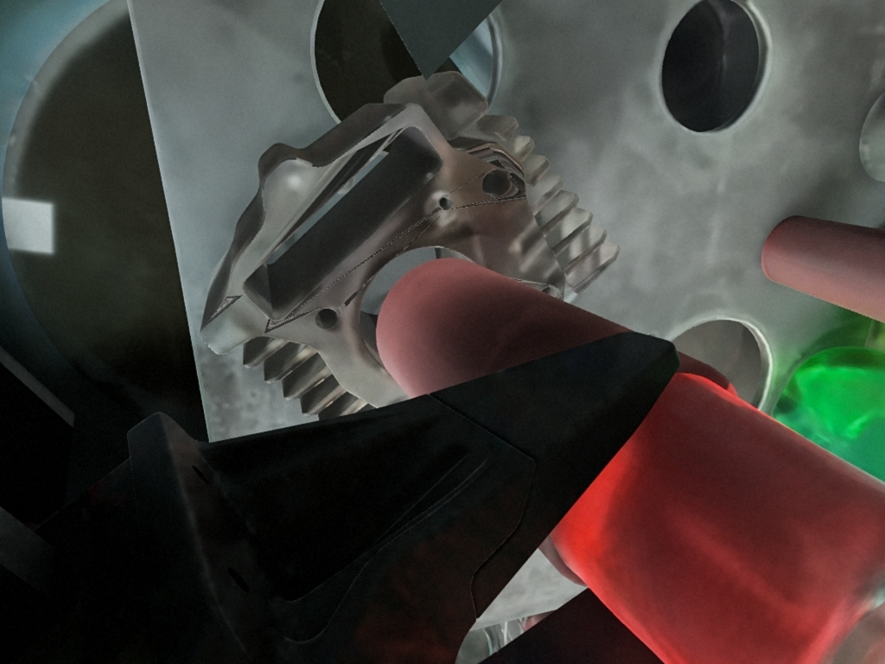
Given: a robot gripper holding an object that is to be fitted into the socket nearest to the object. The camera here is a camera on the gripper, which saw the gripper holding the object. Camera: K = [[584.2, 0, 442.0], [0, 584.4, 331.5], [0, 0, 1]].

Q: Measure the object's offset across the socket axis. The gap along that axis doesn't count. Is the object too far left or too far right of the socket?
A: right

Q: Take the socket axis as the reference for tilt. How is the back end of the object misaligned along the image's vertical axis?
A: Tilted up

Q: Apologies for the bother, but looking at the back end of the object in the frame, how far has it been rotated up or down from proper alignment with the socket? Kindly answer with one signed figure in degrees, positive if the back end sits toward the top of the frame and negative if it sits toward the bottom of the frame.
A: +2°

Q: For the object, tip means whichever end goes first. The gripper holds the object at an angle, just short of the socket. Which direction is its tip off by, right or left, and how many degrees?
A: Left, 6 degrees
